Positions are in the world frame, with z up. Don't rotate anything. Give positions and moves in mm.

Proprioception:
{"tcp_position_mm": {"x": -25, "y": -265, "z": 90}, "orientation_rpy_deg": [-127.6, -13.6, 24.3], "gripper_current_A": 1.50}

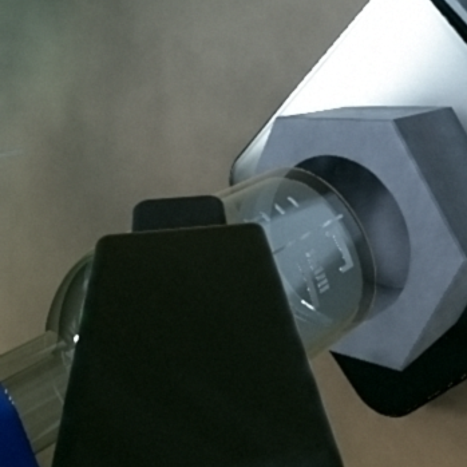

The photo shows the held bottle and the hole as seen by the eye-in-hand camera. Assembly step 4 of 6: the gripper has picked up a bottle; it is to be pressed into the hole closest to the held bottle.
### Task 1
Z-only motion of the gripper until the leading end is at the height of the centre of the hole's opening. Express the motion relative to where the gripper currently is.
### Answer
{"x": 0, "y": 0, "z": -16}

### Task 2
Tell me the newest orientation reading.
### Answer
[-127.6, -13.6, 24.3]

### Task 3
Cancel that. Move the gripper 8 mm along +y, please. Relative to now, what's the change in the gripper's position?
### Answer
{"x": 0, "y": 8, "z": 0}
